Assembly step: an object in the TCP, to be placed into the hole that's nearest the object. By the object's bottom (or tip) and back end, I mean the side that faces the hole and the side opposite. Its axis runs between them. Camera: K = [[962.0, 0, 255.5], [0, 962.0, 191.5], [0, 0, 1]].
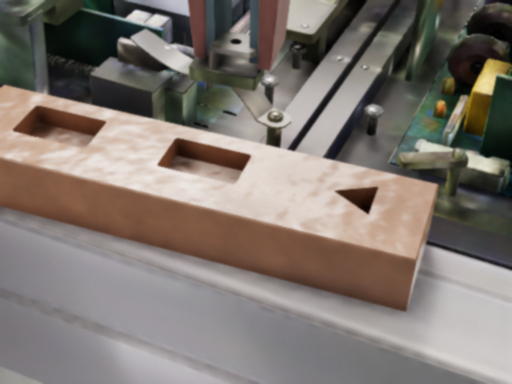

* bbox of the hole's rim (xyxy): [156, 137, 252, 184]
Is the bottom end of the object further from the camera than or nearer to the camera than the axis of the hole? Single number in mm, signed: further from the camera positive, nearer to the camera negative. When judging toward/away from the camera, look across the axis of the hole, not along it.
+5.8
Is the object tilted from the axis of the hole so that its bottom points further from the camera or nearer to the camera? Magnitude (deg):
nearer, 1°
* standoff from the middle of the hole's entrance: 31.4 mm
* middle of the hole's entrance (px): [204, 160]
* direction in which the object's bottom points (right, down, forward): [-0.05, 0.80, 0.60]
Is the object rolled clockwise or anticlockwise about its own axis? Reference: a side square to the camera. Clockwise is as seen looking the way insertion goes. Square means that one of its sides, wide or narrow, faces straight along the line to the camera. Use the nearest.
clockwise
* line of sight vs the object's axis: 60°
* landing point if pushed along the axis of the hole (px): [223, 151]
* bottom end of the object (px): [226, 75]
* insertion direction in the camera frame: [-0.05, 0.79, 0.61]
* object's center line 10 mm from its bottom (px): [227, 49]
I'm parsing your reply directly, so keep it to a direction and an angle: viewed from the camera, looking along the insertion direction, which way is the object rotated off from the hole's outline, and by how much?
counterclockwise 3°
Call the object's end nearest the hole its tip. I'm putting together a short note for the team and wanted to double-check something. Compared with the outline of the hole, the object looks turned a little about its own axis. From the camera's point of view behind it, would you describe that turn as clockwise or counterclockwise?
Counterclockwise
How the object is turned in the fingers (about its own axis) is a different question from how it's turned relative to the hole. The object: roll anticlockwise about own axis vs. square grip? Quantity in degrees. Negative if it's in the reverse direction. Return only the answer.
+1
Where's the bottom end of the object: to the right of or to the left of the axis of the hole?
right
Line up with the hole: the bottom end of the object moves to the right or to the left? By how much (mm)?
left, 6.7 mm
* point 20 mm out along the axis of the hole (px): [205, 112]
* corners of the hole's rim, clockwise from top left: [176, 137], [252, 154], [235, 184], [156, 165]
